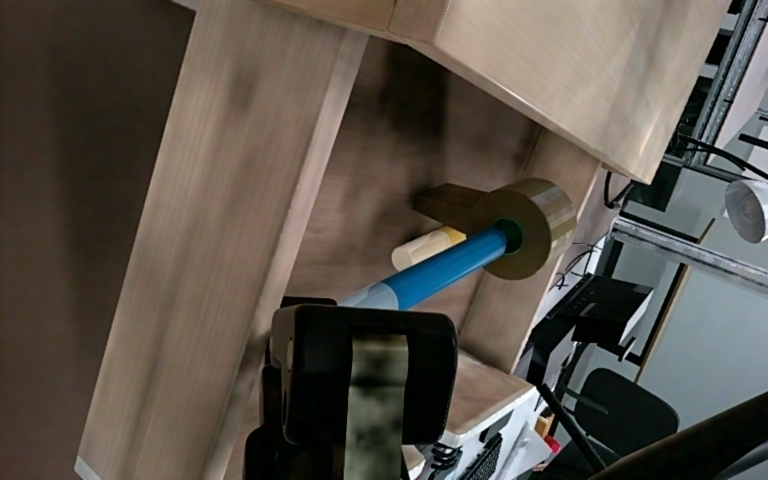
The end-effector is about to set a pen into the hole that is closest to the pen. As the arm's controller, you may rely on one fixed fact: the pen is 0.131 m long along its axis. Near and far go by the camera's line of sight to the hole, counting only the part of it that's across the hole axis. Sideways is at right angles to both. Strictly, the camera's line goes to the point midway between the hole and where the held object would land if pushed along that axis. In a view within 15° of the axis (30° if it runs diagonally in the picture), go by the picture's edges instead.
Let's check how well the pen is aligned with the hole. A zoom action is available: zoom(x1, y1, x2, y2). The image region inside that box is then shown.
zoom(440, 180, 550, 290)
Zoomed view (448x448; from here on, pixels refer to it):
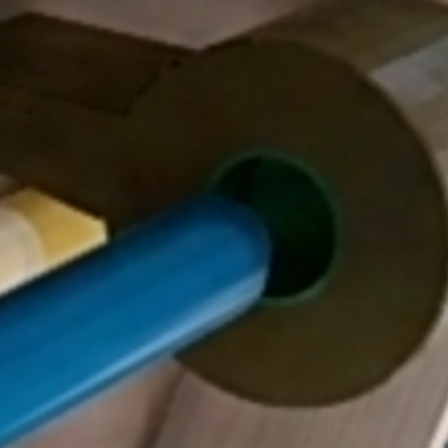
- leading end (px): [227, 247]
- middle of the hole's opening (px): [269, 227]
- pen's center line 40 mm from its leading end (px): [55, 338]
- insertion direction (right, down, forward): [0.59, -0.25, 0.77]
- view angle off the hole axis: 29°
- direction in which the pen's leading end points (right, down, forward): [0.61, -0.25, 0.75]
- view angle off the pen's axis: 32°
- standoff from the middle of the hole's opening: 2.8 mm
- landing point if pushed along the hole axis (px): [237, 241]

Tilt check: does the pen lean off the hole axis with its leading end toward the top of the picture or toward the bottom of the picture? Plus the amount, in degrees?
down, 1°

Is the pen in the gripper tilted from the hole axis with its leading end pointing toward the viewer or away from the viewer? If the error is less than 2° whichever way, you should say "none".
none

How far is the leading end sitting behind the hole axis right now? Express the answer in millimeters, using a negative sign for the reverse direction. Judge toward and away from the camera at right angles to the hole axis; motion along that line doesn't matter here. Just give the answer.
4.7
